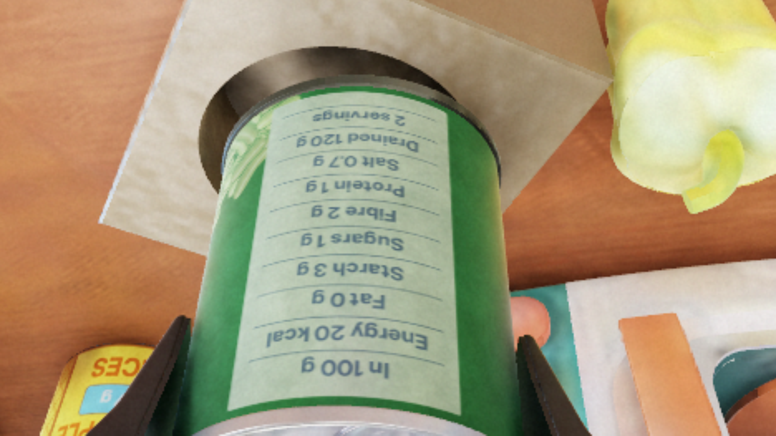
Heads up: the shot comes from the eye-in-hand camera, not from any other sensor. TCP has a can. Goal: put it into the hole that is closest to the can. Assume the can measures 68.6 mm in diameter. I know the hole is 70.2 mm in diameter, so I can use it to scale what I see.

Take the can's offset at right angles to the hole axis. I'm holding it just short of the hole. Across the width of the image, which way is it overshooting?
To the right.
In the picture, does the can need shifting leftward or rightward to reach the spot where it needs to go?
It needs shifting leftward.
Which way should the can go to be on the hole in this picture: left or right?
left
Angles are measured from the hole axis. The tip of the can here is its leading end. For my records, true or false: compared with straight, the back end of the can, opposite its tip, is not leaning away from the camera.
False
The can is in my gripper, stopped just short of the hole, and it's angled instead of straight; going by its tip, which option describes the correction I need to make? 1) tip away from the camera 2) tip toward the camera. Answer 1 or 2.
1
